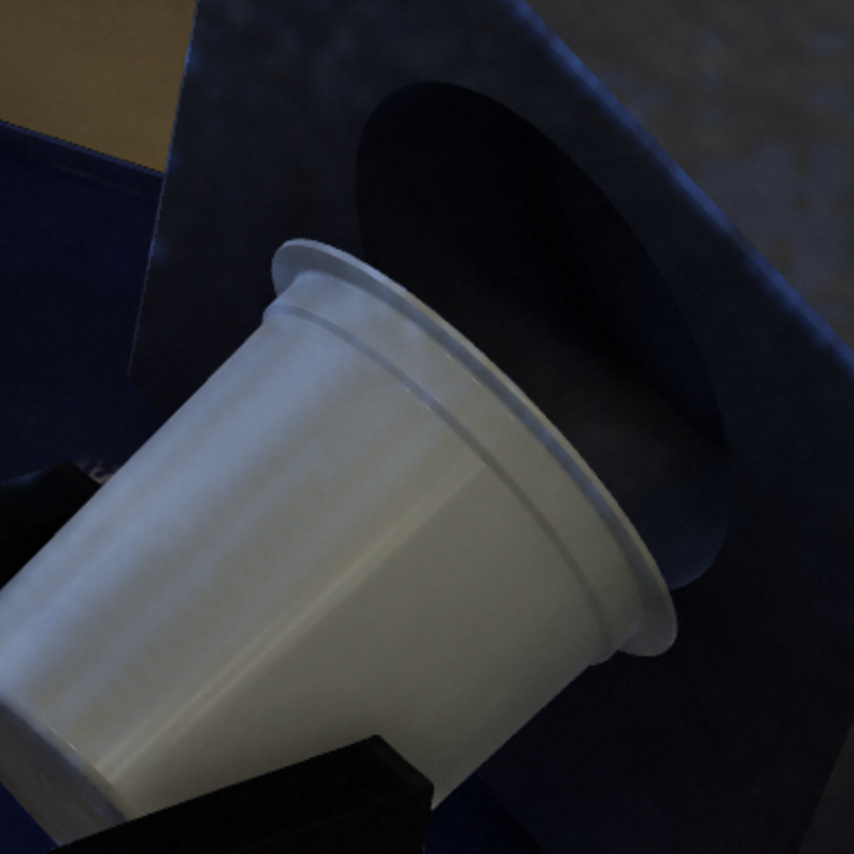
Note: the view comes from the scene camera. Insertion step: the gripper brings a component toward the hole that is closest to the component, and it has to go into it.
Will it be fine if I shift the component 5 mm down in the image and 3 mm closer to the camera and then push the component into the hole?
No. That move goes the wrong way. Swing the component's back end 12° up in the image and 12° closer to the camera, pivoting on its leading end. Move the component 5 mm up in the image and 3 mm closer to the camera. Then push it straight in.
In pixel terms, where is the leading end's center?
(476, 446)
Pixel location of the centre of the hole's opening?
(538, 339)
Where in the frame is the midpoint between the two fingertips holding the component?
(245, 698)
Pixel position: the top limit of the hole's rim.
(384, 92)
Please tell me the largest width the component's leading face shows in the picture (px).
556 px
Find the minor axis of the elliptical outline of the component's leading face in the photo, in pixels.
138 px
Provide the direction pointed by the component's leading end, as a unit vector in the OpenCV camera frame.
[0.68, -0.67, 0.30]
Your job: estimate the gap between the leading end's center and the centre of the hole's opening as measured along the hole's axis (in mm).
9 mm
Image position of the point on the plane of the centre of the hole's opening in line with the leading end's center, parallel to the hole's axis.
(557, 395)
